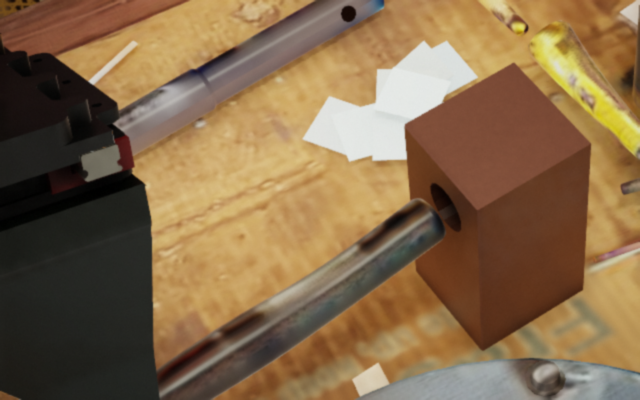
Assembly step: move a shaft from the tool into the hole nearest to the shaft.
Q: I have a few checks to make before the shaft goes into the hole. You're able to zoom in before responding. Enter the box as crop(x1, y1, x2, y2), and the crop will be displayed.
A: crop(260, 150, 490, 380)
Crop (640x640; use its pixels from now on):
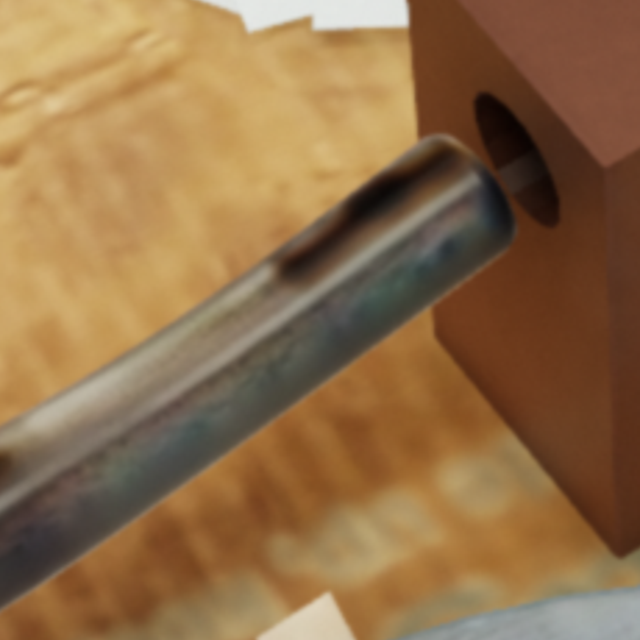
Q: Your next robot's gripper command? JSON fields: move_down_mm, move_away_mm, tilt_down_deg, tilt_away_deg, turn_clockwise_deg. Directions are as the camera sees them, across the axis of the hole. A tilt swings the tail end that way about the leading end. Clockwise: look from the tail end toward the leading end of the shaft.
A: {"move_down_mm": -0.3, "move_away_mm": -0.3, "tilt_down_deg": -3, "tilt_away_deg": 2, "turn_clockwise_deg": 0}
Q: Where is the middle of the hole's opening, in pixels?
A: (517, 160)
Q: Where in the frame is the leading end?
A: (487, 181)
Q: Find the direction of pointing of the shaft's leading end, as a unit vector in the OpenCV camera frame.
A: [0.80, -0.52, 0.29]
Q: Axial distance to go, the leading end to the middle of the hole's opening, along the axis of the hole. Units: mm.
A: 3.7 mm
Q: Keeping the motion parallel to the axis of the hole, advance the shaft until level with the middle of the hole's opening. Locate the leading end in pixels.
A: (517, 163)
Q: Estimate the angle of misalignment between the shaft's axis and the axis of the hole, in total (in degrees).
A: 4
